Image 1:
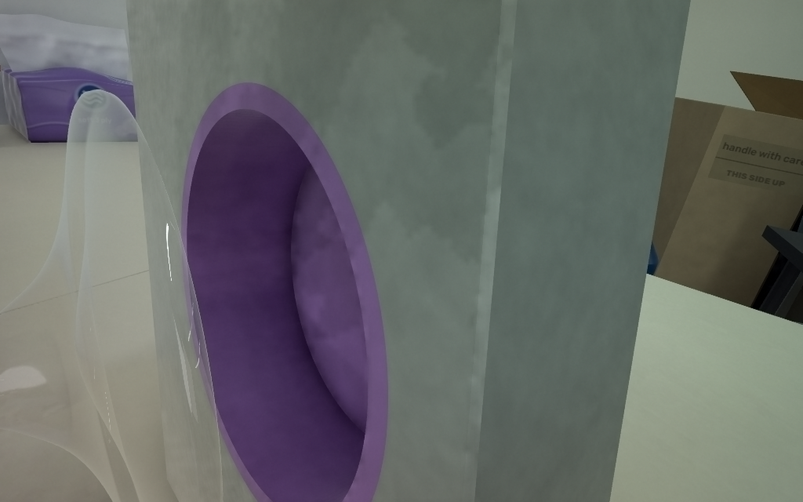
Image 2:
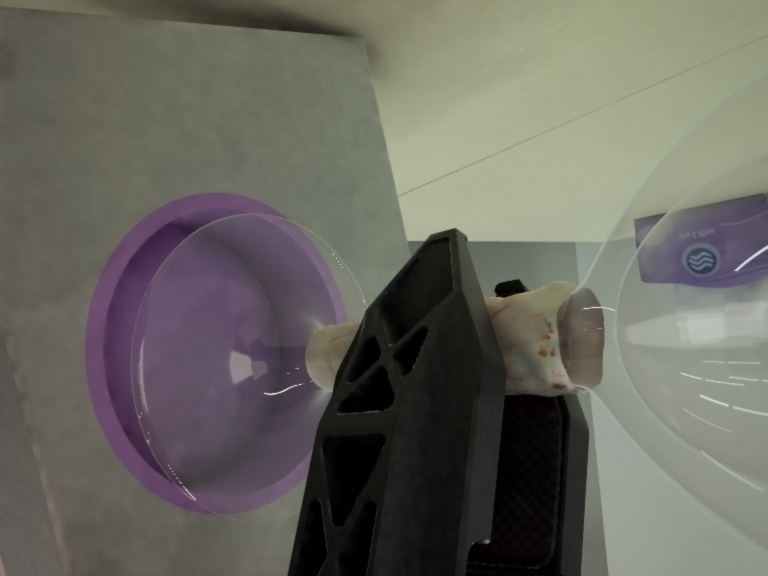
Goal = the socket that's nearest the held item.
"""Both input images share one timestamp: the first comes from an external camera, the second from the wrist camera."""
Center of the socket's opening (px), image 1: (250, 314)
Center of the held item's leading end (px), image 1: (133, 344)
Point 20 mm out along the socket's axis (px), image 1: (127, 340)
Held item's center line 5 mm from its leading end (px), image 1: (92, 353)
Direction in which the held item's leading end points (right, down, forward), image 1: [0.76, -0.13, 0.64]
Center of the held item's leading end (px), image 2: (269, 363)
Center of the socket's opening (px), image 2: (238, 349)
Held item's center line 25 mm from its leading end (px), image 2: (347, 357)
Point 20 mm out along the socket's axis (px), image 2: (290, 344)
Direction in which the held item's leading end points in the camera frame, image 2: [-0.74, 0.12, 0.67]
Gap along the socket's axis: 20.7 mm
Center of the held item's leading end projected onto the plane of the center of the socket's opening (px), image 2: (215, 367)
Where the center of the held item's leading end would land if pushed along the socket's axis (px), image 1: (269, 314)
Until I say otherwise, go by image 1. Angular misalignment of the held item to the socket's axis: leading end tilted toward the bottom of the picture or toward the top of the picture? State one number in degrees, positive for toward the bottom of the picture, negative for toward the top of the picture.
-0.5
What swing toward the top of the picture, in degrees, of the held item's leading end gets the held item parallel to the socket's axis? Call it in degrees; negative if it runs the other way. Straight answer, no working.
-0.5
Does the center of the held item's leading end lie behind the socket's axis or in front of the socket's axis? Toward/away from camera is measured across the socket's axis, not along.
In front
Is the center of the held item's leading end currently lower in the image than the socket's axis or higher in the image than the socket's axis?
Lower
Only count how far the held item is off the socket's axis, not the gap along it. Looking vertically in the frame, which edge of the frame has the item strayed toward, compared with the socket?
The bottom edge
